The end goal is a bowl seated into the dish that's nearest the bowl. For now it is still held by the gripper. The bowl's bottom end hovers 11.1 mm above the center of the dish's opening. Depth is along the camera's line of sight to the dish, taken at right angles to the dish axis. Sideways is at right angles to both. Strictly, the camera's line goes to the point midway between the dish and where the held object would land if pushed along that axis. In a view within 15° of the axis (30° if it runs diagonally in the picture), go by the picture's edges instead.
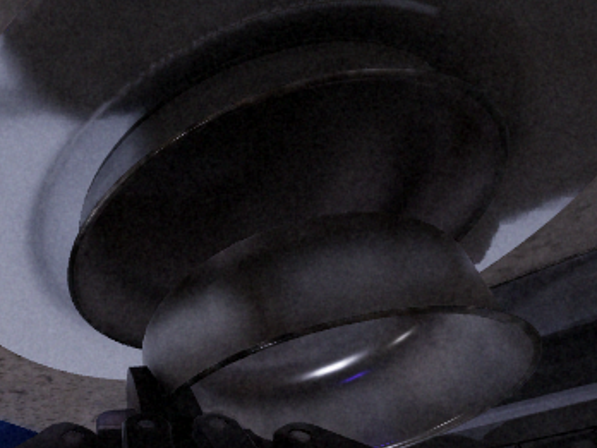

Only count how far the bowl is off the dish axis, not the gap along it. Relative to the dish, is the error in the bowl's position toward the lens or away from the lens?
Away from the lens
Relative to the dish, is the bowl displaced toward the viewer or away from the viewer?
Away from the viewer
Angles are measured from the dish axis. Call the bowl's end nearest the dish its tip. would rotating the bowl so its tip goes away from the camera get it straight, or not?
no
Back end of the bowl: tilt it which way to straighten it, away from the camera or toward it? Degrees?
Away from the camera, 5°
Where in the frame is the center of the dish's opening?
x=265, y=261
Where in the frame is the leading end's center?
x=283, y=310
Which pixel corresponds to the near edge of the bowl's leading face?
x=257, y=230
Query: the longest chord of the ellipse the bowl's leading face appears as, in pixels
285 px
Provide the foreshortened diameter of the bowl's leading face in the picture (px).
141 px
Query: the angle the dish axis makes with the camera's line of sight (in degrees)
57 deg
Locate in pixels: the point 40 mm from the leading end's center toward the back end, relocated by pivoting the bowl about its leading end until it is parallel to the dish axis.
x=317, y=416
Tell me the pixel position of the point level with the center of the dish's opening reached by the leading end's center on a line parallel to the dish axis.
x=275, y=284
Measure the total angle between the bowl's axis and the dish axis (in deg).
5 deg
